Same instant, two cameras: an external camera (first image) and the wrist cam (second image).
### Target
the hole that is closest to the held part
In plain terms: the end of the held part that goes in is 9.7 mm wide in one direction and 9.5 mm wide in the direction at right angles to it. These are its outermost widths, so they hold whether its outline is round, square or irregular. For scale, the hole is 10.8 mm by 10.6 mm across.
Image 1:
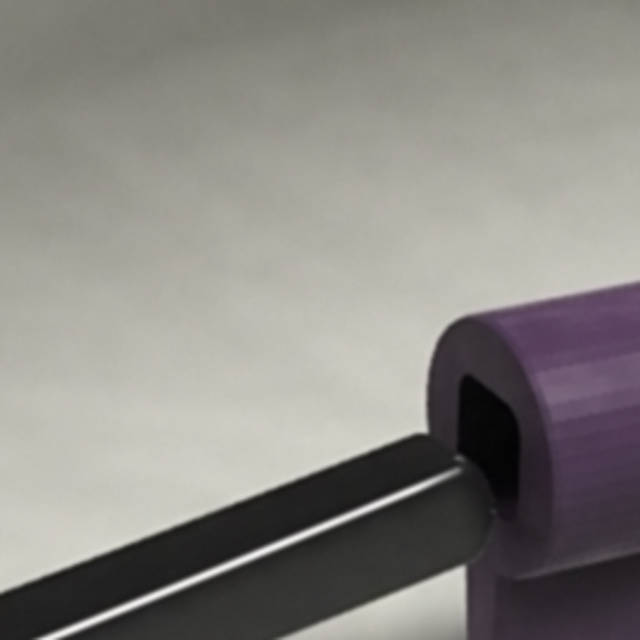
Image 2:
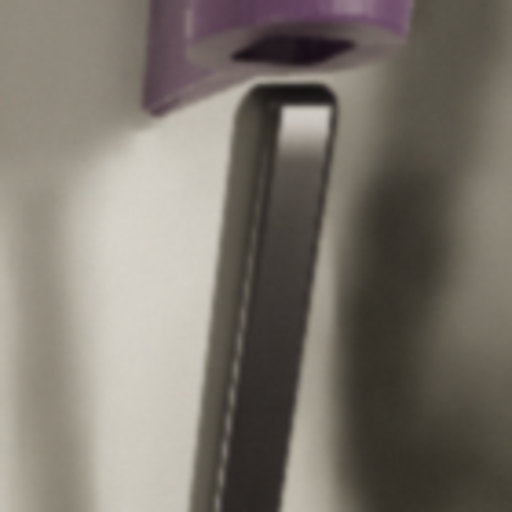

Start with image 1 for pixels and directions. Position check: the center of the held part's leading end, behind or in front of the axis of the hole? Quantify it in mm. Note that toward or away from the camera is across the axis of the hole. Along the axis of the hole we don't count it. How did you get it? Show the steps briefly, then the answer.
Image 1: leading end at (472, 486), hole at (487, 448)
Image 2: leading end at (289, 82), hole at (292, 51)
Let g be the gap along the axis, d the offset away from image 1's camera, and s the offset downward in image 1
s ≈ 2.8 mm
In image 1 it looks 1.9 mm out along the axis: 0.9 g + 0.44 d = 1.9
In image 2 it looks 0.2 mm across the axis (right is positive): -1.0 d + 0.02 s = 0.2
Solving: g = 2.2 mm, d = -0.1 mm
Final answer: In front, 0.1 mm
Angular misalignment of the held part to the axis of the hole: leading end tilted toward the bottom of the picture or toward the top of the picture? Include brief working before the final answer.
Leading end at (472, 486)
20 mm back along its center line: (261, 568)
If it were straight, that would be at (252, 534)
The difference has a component of 35.3 px toward the bottom of the picture
At about 12.5 px/mm, that's 35.3 / 12.5 = 2.8 mm
Its tail end leans asin(2.8 / 20) = 8° that way, so its leading end points toward the top of the picture
Final answer: Up
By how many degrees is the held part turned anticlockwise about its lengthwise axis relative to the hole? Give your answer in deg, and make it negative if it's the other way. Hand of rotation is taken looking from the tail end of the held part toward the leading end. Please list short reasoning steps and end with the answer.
Across its leading end, its midline runs from (467, 441) to (477, 530)
Matched to the hole, that would run from (467, 442) to (476, 529)
So it's rolled about 2° anticlockwise
Final answer: 2
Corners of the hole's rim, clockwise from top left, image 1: (459, 365), (521, 414), (517, 532), (456, 480)
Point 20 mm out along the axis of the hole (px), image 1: (269, 494)
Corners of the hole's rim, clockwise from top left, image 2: (222, 59), (272, 33), (366, 42), (310, 67)
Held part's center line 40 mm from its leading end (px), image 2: (238, 457)
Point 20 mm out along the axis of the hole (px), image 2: (265, 263)
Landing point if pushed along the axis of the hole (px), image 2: (292, 58)
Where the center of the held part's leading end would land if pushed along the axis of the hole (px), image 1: (495, 481)
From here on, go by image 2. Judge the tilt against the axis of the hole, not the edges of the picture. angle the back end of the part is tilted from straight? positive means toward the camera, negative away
-8°
